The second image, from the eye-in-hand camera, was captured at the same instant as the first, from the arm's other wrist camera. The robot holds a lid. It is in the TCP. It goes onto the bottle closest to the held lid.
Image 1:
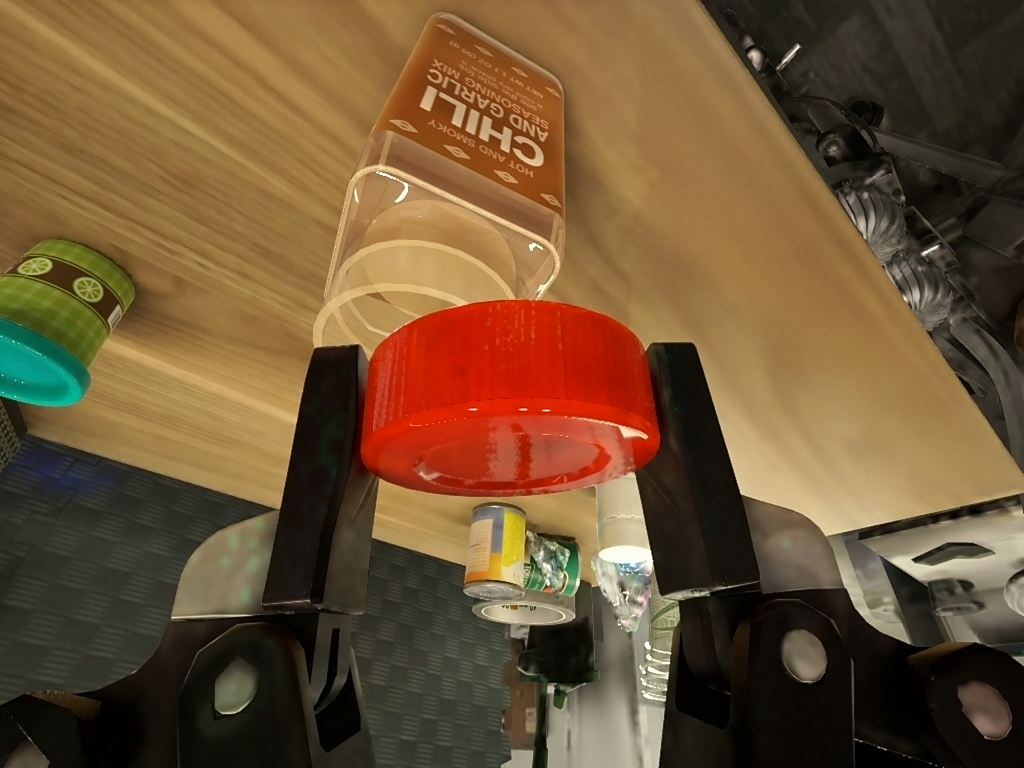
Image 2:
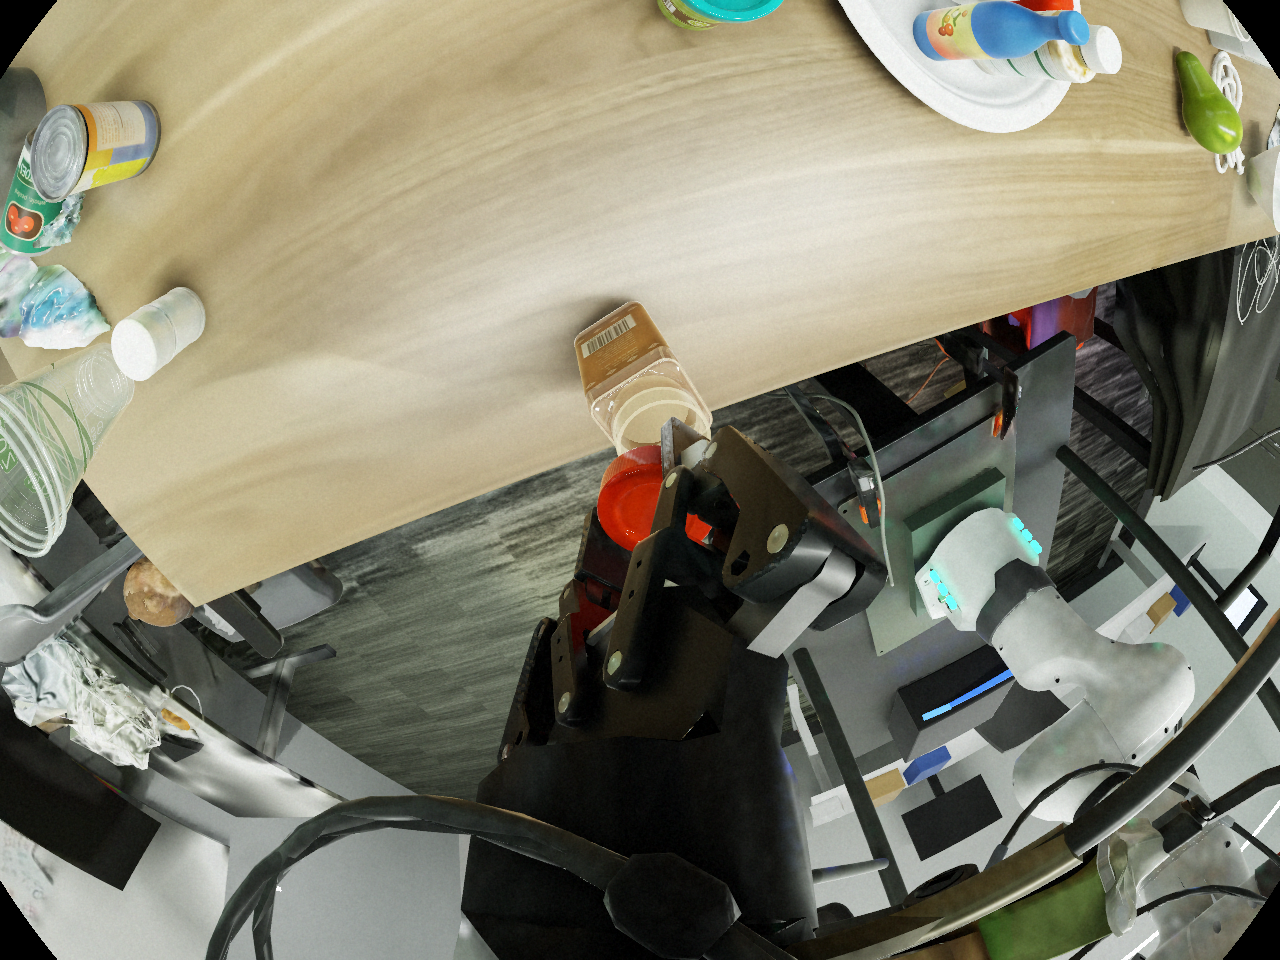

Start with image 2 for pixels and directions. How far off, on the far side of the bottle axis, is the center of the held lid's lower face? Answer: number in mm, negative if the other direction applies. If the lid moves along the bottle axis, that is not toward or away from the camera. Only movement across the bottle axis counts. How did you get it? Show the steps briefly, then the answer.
Image 2: leading end at (657, 492), bottle at (664, 442)
Image 1: leading end at (508, 378), bottle at (417, 362)
Let g be the gap along the axis, d the offset away from image 2's camera, and s the offset to the right in image 2
s ≈ -9.4 mm
In image 2 it looks 16.8 mm out along the axis: 0.57 g + 0.82 d + 0.03 s = 16.8
In image 1 it looks -0.8 mm out along the axis: 0.79 g - 0.57 d - 0.23 s = -0.8
Solving: g = 7.5 mm, d = 15.6 mm
So: 15.6
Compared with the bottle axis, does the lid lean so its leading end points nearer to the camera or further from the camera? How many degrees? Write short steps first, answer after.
Leading end at (657, 492)
10 mm back along its center line: (656, 507)
If it were straight, that would be at (662, 508)
The difference has a component of 1.9 px nearer to the camera
At about 2.01 px/mm, that's 1.9 / 2.01 = 0.9 mm
Its rear end leans asin(0.9 / 10) = 5° that way, so its leading end points further from the camera
So: further, 5°
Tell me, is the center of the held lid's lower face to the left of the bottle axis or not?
yes
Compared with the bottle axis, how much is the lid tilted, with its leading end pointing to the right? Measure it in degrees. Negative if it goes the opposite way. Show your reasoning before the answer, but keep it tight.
Leading end at (657, 492)
10 mm back along its center line: (656, 507)
If it were straight, that would be at (662, 508)
The difference has a component of 5.7 px to the left
At about 2.67 px/mm, that's 5.7 / 2.67 = 2.1 mm
Its rear end leans asin(2.1 / 10) = 12° that way, so its leading end points to the right
So: 12
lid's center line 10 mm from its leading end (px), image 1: (511, 437)
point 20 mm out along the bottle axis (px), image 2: (676, 472)
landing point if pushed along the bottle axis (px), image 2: (653, 480)
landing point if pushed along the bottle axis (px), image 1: (511, 343)
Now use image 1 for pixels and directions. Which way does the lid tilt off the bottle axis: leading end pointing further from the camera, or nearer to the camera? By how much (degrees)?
nearer, 11°
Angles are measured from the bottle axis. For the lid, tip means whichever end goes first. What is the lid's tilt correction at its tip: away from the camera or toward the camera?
The tip needs 11° away from the camera.
